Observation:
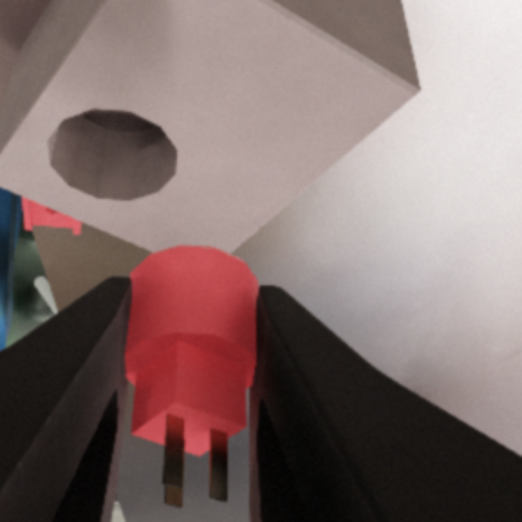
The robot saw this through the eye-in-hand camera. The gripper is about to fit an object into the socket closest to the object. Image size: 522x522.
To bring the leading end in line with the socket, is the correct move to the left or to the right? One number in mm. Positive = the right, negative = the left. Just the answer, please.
-14
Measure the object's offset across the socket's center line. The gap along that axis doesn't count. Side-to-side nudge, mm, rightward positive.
-14 mm
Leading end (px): (193, 281)
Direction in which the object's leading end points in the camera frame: [0.03, -0.74, 0.67]
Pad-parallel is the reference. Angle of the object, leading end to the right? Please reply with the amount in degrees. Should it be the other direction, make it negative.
-1
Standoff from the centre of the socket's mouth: 30 mm
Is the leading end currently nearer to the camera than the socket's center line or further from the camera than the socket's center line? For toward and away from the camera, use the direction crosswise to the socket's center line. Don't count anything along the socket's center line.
Nearer
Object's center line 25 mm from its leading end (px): (186, 459)
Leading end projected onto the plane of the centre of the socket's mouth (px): (201, 127)
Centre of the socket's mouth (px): (112, 157)
